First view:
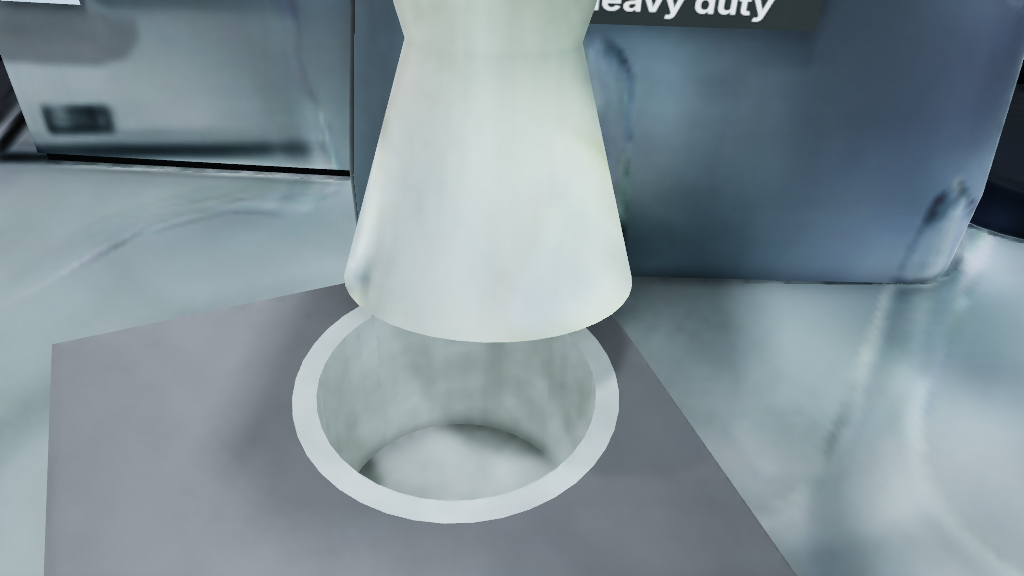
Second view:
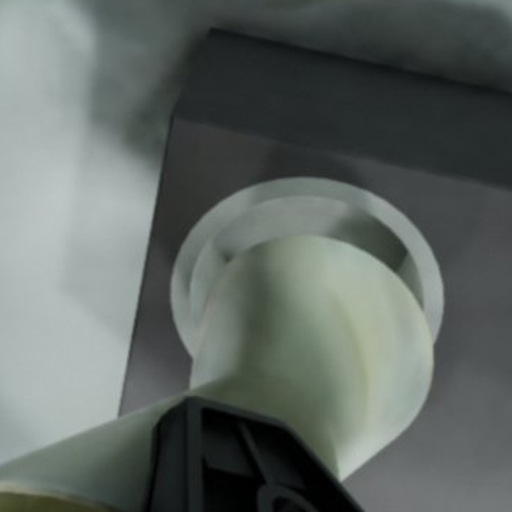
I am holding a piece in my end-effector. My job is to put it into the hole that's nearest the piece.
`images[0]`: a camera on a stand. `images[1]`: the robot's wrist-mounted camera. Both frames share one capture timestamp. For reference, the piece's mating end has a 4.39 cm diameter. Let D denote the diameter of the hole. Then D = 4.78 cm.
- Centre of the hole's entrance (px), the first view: (457, 384)
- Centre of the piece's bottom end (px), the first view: (489, 270)
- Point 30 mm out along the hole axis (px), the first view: (455, 246)
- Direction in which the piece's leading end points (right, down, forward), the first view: [-0.03, 0.89, 0.45]
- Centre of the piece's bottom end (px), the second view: (312, 350)
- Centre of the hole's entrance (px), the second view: (305, 302)
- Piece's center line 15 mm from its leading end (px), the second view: (291, 386)
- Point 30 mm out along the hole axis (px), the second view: (298, 386)
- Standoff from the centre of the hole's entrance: 25.0 mm
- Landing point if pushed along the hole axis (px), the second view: (316, 282)
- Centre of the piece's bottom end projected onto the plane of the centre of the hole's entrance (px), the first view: (486, 382)
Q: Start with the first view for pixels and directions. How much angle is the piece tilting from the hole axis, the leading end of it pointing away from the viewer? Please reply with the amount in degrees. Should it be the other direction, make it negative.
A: -13.6
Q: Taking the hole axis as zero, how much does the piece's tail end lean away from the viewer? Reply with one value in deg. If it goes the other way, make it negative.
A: 13.6
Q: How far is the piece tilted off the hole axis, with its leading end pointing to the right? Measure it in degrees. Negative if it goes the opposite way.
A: -0.4
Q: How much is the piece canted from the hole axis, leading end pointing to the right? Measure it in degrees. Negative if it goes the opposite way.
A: -0.4
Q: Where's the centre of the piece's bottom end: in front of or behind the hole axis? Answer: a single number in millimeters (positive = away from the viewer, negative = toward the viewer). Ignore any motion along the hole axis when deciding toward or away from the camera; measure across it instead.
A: 0.5
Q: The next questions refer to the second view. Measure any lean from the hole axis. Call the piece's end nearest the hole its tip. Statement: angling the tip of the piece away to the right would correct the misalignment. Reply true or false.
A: false
